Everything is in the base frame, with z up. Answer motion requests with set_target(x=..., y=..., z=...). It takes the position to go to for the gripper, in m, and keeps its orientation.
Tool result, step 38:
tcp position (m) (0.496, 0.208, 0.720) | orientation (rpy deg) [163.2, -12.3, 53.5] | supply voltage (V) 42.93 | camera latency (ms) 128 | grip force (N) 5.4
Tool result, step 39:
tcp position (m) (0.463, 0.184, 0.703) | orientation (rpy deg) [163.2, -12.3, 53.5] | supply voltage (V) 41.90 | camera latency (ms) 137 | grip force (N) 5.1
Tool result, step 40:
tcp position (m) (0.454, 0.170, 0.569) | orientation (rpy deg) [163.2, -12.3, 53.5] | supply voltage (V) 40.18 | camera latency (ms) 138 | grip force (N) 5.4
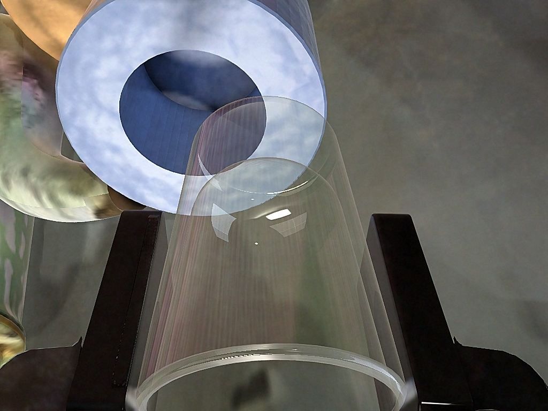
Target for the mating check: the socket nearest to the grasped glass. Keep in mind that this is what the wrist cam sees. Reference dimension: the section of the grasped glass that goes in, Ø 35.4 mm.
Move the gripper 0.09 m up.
set_target(x=0.454, y=0.170, z=0.659)

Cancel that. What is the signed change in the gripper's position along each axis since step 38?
(-0.042, -0.038, -0.151)
